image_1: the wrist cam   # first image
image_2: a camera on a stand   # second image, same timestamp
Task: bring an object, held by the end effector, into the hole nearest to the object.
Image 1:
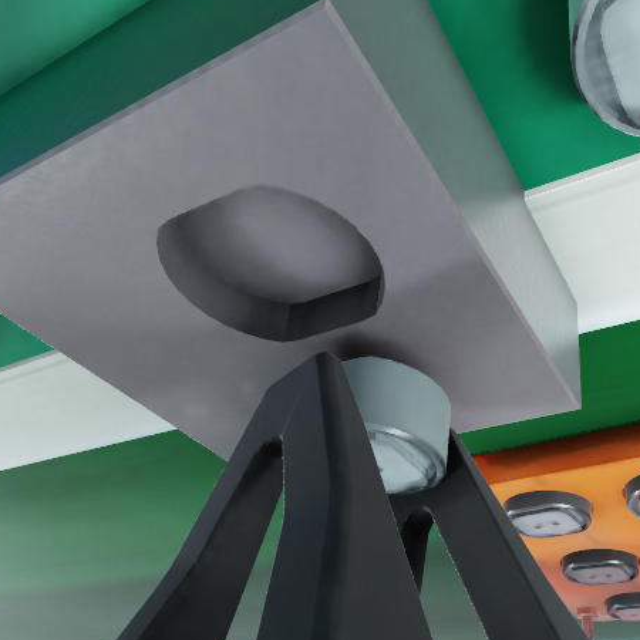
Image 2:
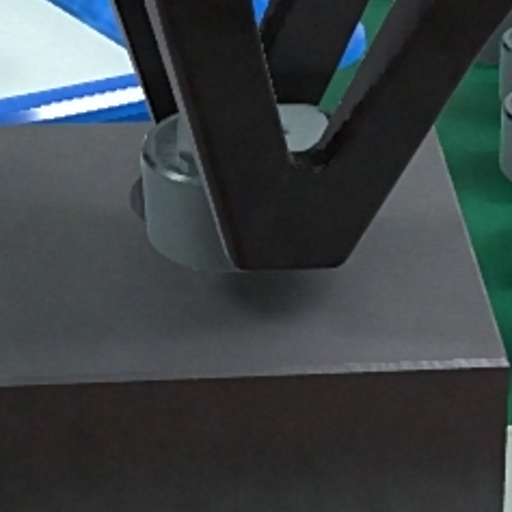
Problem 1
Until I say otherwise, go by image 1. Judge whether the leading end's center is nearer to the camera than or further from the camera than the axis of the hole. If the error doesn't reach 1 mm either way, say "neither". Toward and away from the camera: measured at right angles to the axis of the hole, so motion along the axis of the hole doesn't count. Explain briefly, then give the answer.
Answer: Image 1: leading end at [368, 398], hole at [273, 274]
Image 2: leading end at [258, 233], hole at [246, 194]
Let g be the gap along the axis, d the offset away from image 1's camera, and s the offset to the right in image 1
s ≈ 17.9 mm
In image 1 it looks 15.8 mm out along the axis: 0.76 g + 0.64 d - 0.07 s = 15.8
In image 2 it looks -5.0 mm out along the axis: 0.92 g - 0.31 d - 0.25 s = -5.0
Solving: g = 6.0 mm, d = 19.5 mm
=> Further

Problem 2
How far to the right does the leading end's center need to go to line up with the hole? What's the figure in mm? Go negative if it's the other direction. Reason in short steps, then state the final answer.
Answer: Leading end at [368, 398], hole at [273, 274]
Gap along the axis ≈ 6.0 mm
Pushed straight in, it lands at [372, 369]
Its miss has a component of 113.6 px to the right
Scale that way ≈ 6.33 px/mm
Offset = 113.6 / 6.33 = 17.9 mm
=> -17.9

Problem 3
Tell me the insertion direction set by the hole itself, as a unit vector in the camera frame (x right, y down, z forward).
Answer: [0.08, -0.86, 0.50]

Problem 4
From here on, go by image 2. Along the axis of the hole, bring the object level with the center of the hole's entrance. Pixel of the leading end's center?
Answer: [260, 275]
